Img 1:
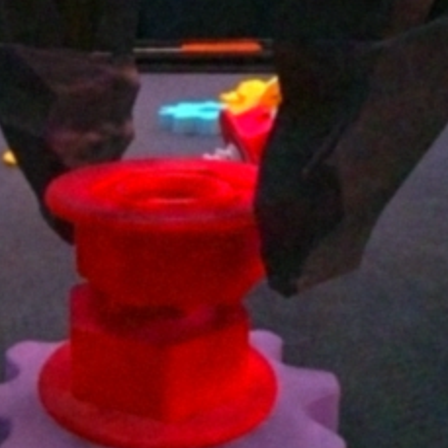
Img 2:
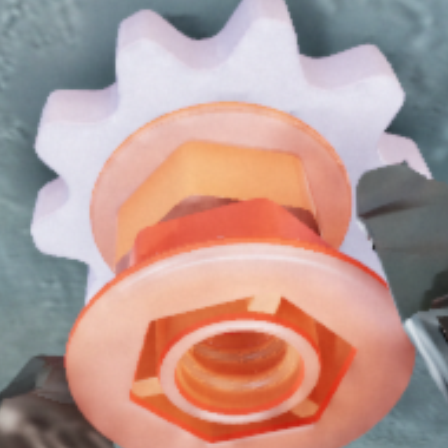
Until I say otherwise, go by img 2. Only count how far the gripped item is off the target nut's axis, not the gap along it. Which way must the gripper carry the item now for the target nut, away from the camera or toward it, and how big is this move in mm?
Away from the camera, 2.4 mm.
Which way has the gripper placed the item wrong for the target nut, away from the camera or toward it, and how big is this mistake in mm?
Toward the camera, 2.4 mm.
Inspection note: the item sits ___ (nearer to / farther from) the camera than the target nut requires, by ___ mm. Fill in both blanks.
Nearer to, 2.4 mm
